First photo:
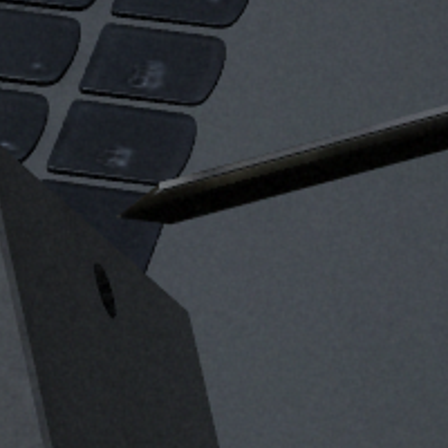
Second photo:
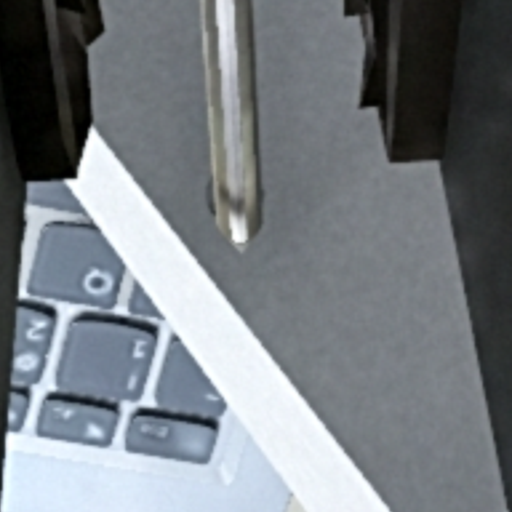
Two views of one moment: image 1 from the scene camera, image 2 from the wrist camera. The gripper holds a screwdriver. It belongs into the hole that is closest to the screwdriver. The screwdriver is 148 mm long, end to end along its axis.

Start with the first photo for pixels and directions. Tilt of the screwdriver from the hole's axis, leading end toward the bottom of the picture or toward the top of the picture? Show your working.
Leading end at (115,217)
30 mm back along its center line: (413,137)
If it were straight, that would be at (407,129)
The difference has a component of 9.7 px toward the bottom of the picture
At about 10.36 px/mm, that's 9.7 / 10.36 = 0.9 mm
Its rear end leans asin(0.9 / 30) = 2° that way, so its leading end points toward the top of the picture
=> up
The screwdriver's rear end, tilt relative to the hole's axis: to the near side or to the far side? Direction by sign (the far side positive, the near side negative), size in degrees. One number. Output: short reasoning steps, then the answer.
If it were straight, the screwdriver would be seen about 78° from end-on
It's seen about 85° from end-on
Its rear end leans 85 - 78 = 7° to the far side, so its leading end points to the near side
=> +7
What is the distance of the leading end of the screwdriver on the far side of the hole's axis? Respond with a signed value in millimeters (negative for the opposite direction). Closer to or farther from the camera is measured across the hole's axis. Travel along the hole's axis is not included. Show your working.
The first photo: leading end at (115,217), hole at (104,288)
The second photo: leading end at (242,253), hole at (235,197)
Let g be the gap along the axis, d the offset away from the first photo's camera, and s the offset downward in the first photo
s ≈ -6.4 mm
In the first photo it looks 3.0 mm out along the axis: 0.98 g + 0.22 d = 3.0
In the second photo it looks 1.0 mm across the axis (right is positive): -0.88 d + 0.48 s = 1.0
Solving: g = 4.1 mm, d = -4.6 mm
=> -4.6
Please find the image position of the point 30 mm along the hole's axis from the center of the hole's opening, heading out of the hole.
(393,202)
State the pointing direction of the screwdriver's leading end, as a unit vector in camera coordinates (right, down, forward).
[-0.96, 0.26, 0.13]
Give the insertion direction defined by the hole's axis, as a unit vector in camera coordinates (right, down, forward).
[-0.93, 0.28, 0.24]
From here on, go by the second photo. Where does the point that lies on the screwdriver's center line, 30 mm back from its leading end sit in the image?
(227,19)
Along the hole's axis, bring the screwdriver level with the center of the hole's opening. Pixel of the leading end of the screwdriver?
(240,277)
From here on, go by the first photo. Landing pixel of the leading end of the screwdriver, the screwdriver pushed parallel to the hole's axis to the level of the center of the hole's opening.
(76,229)
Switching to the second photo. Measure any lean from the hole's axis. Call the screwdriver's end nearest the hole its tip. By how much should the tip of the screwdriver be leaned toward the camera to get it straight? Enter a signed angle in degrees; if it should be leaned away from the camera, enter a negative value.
-5°
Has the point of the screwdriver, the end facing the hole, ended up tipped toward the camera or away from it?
Toward the camera
